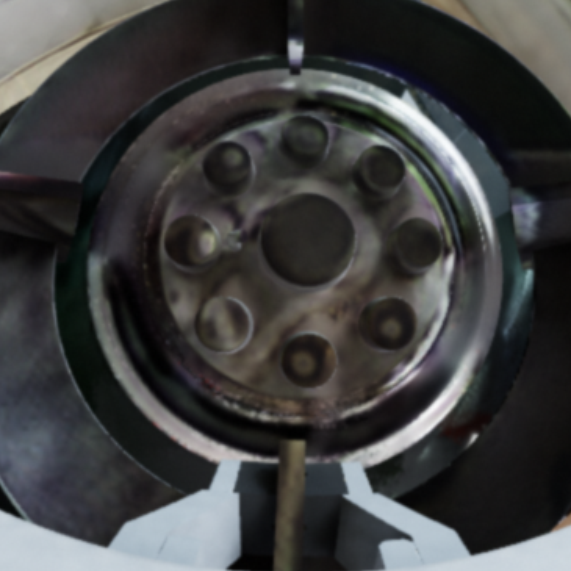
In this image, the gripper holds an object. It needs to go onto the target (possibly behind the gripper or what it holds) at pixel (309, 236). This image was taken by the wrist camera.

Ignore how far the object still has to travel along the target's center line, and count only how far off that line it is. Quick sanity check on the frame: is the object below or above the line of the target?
Below
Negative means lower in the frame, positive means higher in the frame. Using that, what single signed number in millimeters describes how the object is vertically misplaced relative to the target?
-13 mm
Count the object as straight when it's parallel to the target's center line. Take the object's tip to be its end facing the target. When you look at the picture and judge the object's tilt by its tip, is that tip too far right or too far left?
The tip is too far right.
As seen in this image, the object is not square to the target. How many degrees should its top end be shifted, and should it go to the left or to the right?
3 degrees, to the right
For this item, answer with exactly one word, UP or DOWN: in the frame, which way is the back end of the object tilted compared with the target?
UP
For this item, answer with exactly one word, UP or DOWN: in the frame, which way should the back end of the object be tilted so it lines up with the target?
DOWN
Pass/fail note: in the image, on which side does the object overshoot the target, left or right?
Left
